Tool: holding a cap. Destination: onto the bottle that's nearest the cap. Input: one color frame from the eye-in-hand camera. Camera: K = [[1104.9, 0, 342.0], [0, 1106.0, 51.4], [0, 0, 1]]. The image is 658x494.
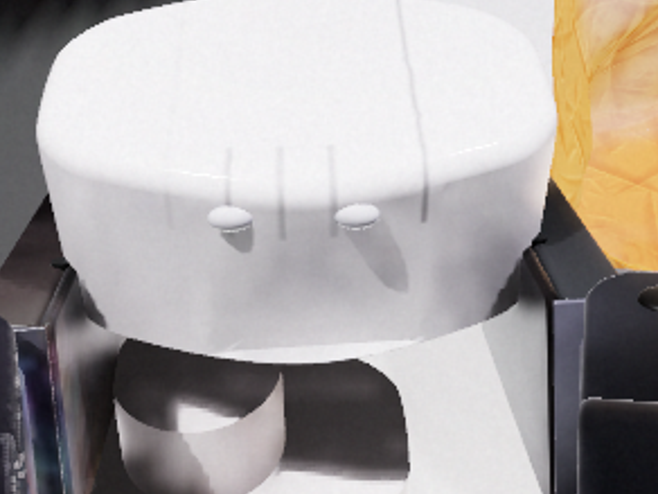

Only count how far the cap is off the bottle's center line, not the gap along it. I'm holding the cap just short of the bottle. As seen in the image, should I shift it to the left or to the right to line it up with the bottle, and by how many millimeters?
To the left, 12 mm

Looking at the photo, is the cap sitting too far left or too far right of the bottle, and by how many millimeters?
Too far right, 12 mm

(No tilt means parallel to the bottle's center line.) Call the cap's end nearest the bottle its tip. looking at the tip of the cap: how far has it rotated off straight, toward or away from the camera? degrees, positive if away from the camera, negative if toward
+5°

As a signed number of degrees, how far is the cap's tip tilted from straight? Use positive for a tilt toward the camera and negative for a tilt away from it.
-5°

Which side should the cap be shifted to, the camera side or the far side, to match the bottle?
The camera side, 1 mm.

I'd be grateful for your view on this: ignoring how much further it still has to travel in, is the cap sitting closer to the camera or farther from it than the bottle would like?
farther
